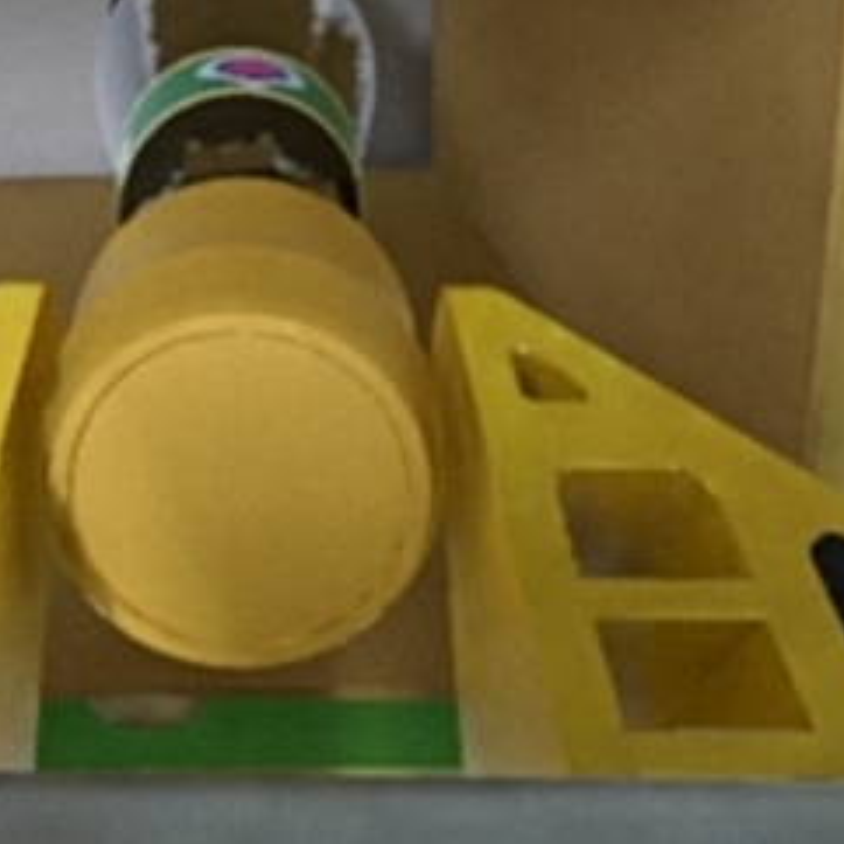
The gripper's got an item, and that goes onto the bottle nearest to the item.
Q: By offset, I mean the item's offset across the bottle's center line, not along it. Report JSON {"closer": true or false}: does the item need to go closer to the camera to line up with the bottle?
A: {"closer": false}
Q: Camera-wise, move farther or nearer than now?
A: Farther
